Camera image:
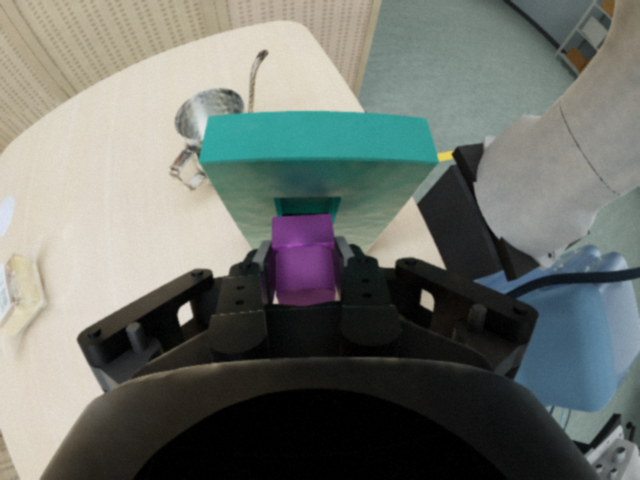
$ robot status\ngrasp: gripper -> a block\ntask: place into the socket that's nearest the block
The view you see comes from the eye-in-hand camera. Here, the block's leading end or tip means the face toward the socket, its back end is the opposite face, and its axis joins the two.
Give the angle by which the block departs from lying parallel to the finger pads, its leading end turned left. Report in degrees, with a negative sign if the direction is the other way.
0
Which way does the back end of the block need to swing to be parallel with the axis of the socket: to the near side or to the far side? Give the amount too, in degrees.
14 deg to the far side
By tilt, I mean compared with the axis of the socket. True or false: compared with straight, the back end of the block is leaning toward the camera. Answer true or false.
true
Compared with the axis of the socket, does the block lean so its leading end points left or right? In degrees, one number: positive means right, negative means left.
-1
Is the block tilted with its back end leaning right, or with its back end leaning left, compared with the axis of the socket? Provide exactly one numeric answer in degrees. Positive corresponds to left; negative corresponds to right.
-1
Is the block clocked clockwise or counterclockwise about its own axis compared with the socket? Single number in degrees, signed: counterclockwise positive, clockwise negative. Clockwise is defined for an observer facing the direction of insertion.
2
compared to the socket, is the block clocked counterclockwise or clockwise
counterclockwise
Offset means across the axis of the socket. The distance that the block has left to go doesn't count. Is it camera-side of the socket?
Yes.
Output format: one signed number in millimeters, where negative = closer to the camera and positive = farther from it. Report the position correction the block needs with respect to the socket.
3
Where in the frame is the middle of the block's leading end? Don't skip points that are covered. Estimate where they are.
(303, 246)
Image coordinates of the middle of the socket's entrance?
(306, 220)
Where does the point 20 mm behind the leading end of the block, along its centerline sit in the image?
(305, 276)
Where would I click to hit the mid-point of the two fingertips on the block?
(304, 259)
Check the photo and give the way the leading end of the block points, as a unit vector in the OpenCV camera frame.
[-0.07, -0.85, 0.52]
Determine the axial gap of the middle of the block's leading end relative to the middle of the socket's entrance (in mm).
18
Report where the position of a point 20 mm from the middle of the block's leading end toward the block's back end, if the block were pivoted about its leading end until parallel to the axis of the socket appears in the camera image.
(304, 279)
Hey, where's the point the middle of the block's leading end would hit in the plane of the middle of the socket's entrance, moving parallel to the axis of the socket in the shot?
(303, 219)
